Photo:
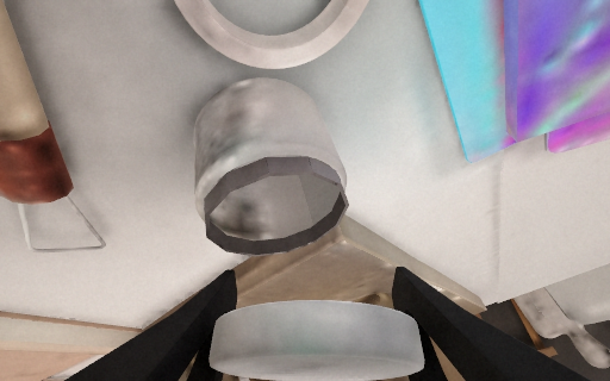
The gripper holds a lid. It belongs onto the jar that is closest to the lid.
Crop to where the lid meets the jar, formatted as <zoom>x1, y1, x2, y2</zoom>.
<zoom>120, 31, 470, 381</zoom>
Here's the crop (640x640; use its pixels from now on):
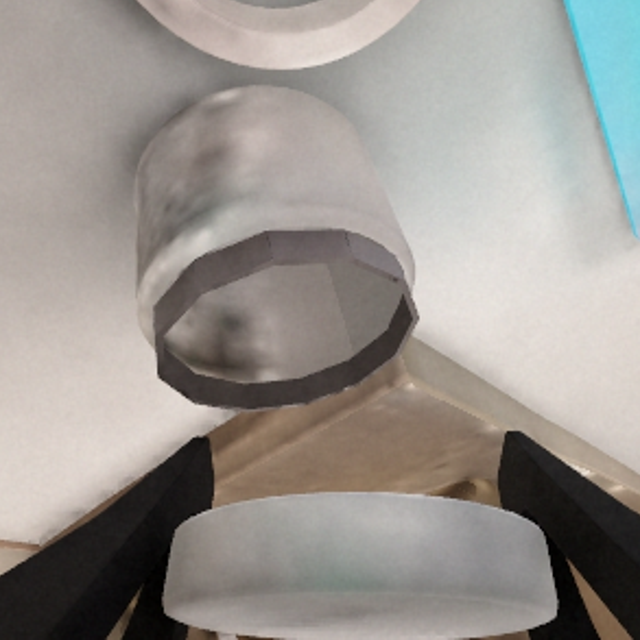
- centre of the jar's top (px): [292, 347]
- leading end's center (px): [357, 549]
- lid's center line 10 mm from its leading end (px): [358, 617]
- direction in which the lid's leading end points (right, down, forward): [0.01, -0.79, 0.61]
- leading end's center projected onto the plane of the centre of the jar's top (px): [310, 355]
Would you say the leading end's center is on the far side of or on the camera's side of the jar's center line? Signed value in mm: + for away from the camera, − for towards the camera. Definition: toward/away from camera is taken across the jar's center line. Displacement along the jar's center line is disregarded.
5.0
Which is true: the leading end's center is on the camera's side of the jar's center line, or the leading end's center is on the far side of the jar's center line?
far side
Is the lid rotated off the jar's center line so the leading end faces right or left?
right
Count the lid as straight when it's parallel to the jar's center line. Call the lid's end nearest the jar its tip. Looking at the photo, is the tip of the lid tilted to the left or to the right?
To the right.
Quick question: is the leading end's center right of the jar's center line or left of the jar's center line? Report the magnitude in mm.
3.4 mm right
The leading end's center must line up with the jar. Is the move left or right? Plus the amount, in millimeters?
3.4 mm left
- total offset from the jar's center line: 6.0 mm
